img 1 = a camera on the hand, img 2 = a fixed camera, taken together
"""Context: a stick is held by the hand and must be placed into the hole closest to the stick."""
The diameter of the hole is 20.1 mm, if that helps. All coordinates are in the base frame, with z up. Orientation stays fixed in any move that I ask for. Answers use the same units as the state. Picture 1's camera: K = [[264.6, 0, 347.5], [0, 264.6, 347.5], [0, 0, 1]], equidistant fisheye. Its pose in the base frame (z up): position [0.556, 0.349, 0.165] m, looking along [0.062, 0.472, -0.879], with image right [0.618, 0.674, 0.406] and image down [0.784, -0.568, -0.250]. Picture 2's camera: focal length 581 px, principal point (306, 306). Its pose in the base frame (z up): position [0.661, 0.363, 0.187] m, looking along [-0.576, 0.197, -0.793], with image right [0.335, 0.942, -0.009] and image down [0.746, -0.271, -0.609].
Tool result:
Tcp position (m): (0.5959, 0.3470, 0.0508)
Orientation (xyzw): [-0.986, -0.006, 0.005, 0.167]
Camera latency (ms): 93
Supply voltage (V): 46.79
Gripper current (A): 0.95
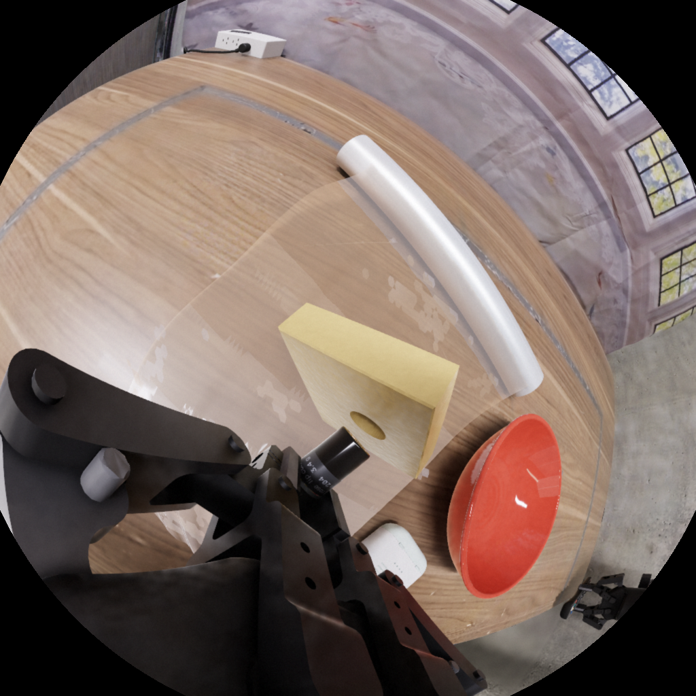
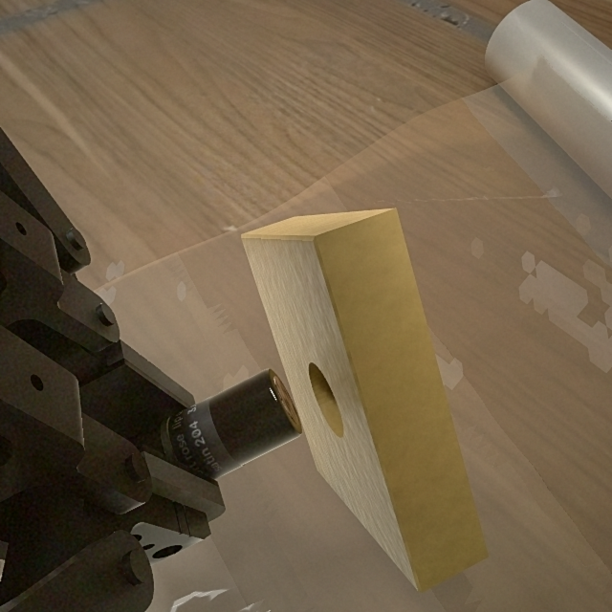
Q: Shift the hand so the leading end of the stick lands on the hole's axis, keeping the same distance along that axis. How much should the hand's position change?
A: (0.0015, 0.0001, -0.0050)
